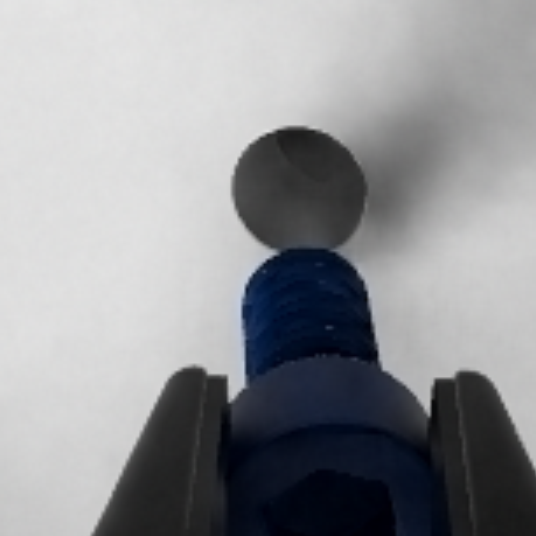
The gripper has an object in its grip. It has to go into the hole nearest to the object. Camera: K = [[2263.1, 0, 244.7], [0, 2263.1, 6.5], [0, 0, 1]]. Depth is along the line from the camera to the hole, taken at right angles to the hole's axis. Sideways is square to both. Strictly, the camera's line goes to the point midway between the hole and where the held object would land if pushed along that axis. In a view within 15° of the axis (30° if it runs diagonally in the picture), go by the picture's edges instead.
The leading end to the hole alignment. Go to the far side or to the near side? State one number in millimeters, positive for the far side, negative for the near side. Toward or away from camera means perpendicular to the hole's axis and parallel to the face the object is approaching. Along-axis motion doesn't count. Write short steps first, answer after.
Leading end at [304, 301], hole at [298, 192]
Gap along the axis ≈ 6.1 mm
Pushed straight in, it lands at [321, 265]
Its miss has a component of 54.7 px to the far side
Scale that way ≈ 13.69 px/mm
Offset = 54.7 / 13.69 = 4.0 mm
Answer: -4.0
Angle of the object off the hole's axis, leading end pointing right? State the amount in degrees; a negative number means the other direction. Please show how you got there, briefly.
Leading end at [304, 301]
20 mm back along its center line: [323, 454]
If it were straight, that would be at [239, 439]
The difference has a component of 81.8 px right
At about 17.81 px/mm, that's 81.8 / 17.81 = 4.6 mm
Its back end leans asin(4.6 / 20) = 13° that way, so its leading end points left
Answer: -13
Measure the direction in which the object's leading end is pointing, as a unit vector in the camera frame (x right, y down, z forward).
[-0.03, -0.31, 0.95]
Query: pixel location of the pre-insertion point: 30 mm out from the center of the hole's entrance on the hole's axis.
[196, 383]
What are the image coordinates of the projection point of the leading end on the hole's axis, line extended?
[281, 225]
